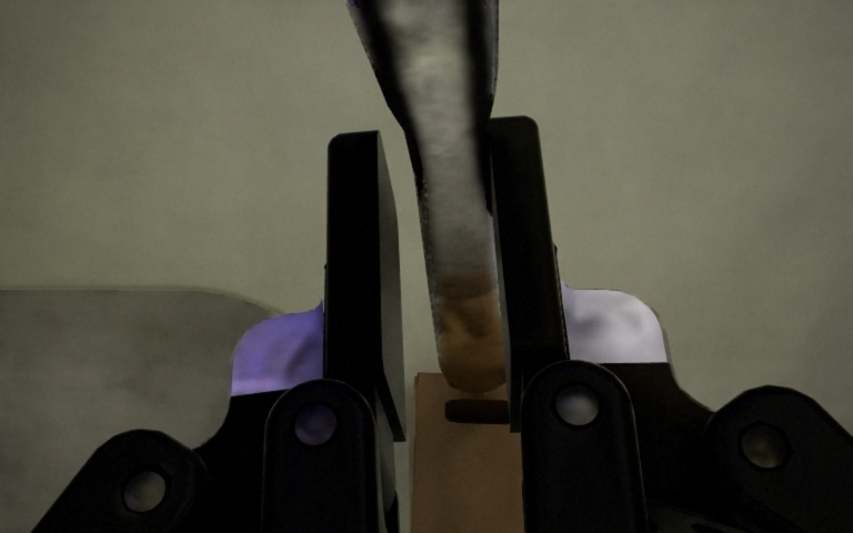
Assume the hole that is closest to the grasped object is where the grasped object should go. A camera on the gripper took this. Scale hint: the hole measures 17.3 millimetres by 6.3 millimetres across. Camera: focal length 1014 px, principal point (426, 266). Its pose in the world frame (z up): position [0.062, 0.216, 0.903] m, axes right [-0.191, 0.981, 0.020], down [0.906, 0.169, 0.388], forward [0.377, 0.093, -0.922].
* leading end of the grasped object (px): (479, 386)
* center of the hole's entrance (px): (482, 411)
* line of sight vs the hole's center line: 29.9 degrees
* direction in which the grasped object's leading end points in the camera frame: [0.09, 0.42, 0.91]
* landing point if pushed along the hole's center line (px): (478, 394)
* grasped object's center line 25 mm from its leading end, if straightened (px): (486, 324)

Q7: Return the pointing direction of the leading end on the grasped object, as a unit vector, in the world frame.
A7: [0.70, 0.24, -0.67]

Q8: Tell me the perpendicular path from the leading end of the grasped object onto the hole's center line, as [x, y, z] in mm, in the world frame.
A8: [2.0, 1.1, 3.9]

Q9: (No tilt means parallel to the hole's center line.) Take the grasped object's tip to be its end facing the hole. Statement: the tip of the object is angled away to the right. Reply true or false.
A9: true

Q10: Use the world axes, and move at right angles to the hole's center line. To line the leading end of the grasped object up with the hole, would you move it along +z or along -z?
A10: +z

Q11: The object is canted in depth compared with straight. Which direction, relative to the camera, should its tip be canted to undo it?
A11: Toward the camera

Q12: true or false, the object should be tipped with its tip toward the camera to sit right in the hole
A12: true

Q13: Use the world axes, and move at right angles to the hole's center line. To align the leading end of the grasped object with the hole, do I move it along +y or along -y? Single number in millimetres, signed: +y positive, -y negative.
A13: +1.1

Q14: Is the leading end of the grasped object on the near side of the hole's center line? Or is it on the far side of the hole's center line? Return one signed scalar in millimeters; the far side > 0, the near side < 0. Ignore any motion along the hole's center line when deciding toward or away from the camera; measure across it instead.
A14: +4.3

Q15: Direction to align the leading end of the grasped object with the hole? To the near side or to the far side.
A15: near side

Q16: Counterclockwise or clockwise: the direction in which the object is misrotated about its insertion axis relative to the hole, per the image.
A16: counterclockwise

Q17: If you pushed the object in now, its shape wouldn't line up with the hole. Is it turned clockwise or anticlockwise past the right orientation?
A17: It's turned anticlockwise past it.

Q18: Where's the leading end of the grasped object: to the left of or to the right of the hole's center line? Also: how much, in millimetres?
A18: 1.4 mm left
